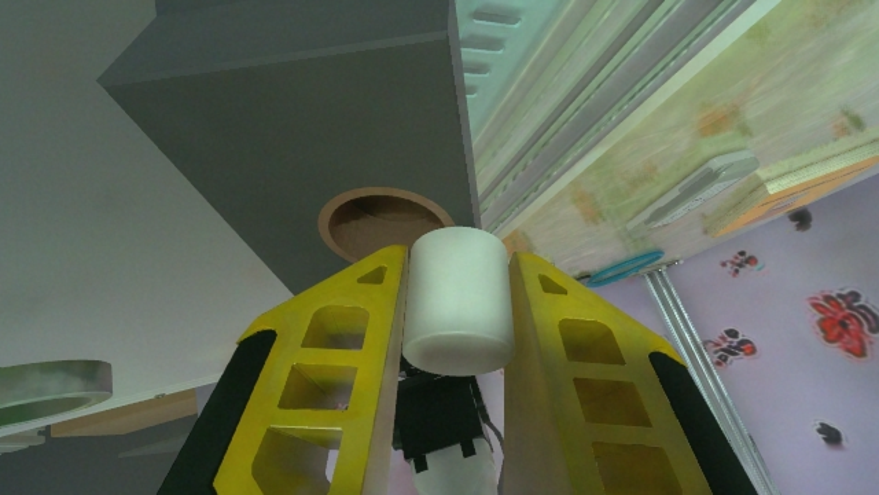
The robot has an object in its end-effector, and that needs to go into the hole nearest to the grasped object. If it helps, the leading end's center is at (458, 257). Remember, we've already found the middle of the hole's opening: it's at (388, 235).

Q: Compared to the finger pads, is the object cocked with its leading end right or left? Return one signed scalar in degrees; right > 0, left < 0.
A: -1
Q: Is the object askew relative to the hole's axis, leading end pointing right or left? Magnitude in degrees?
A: 1° left
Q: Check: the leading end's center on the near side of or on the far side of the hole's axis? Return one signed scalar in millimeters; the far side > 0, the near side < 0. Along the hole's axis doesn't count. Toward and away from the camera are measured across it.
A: +5.8
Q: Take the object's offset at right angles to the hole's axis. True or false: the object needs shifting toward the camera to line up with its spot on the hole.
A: True
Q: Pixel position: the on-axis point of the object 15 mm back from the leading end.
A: (458, 311)
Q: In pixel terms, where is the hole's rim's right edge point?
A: (447, 240)
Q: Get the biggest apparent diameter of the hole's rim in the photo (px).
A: 120
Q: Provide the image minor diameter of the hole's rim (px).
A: 71
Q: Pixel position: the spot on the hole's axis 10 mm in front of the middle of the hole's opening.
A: (383, 271)
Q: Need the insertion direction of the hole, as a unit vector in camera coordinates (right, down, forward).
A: [0.04, -0.81, 0.58]
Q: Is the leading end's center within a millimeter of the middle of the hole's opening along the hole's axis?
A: Yes
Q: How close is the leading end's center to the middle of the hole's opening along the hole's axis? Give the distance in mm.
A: 0.7 mm
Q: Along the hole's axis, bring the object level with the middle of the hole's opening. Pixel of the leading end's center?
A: (458, 254)
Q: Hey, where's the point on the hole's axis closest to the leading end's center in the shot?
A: (388, 237)
